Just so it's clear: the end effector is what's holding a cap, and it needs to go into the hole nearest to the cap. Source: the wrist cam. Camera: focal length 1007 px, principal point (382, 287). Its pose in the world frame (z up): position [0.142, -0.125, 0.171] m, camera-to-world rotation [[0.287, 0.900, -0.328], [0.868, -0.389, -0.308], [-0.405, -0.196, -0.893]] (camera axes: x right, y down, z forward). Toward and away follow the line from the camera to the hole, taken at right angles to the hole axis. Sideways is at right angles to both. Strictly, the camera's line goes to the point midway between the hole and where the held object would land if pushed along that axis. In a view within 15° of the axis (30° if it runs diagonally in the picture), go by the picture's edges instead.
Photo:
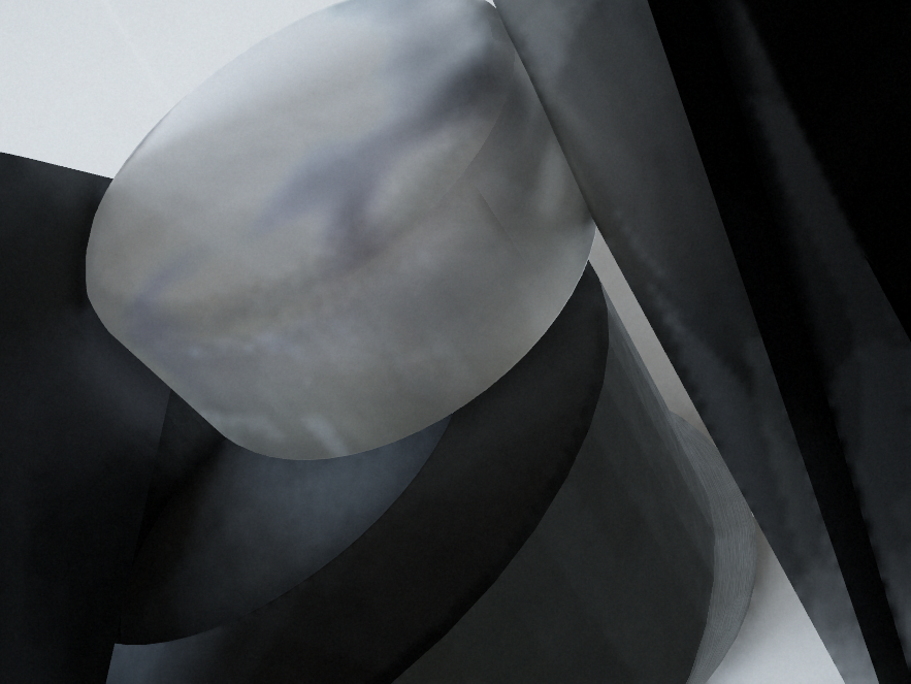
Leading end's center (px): (383, 272)
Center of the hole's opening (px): (252, 437)
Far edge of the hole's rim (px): (209, 348)
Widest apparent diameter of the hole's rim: 494 px
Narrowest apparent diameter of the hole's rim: 240 px
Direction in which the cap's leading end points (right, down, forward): [0.48, 0.64, 0.60]
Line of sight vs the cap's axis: 53.9°
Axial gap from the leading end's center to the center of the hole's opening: 0.8 cm
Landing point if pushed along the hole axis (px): (426, 338)
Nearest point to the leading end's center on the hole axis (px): (203, 376)
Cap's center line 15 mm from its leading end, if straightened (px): (296, 140)

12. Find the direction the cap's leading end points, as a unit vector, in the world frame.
[0.52, -0.02, -0.85]

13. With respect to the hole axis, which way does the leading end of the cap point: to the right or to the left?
Right

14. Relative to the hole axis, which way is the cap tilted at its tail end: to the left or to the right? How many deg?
Left, 3.6°

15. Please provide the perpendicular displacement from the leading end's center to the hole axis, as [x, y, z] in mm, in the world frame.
[3.2, -19.4, 2.9]

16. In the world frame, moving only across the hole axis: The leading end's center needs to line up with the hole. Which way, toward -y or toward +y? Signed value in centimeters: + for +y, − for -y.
-1.9

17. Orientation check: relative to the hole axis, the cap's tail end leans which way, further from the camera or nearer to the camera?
Nearer
